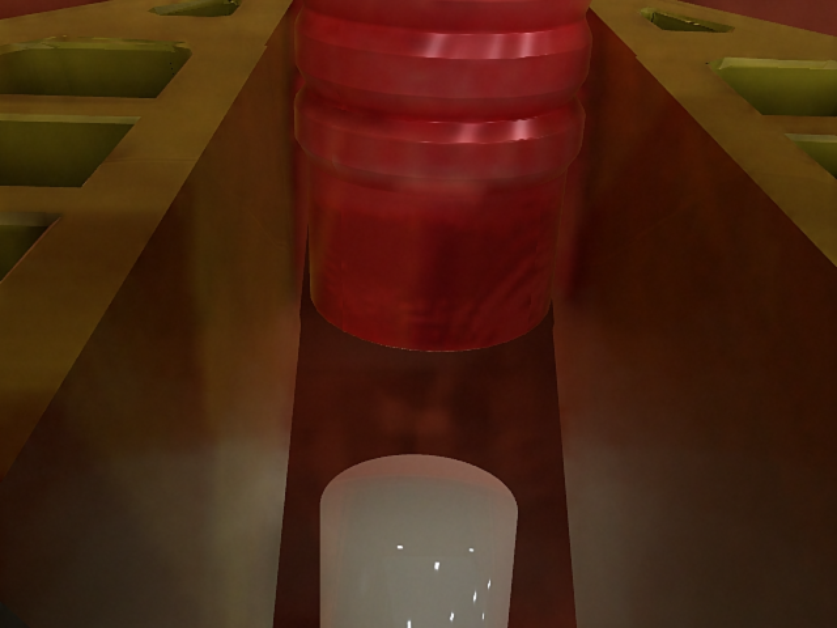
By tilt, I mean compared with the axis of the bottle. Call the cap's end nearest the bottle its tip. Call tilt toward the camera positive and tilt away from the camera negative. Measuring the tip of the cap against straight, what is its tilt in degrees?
-7°
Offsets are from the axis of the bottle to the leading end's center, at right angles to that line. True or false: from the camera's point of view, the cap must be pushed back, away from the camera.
False
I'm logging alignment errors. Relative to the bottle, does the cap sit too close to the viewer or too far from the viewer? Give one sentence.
It sits too far from the viewer.
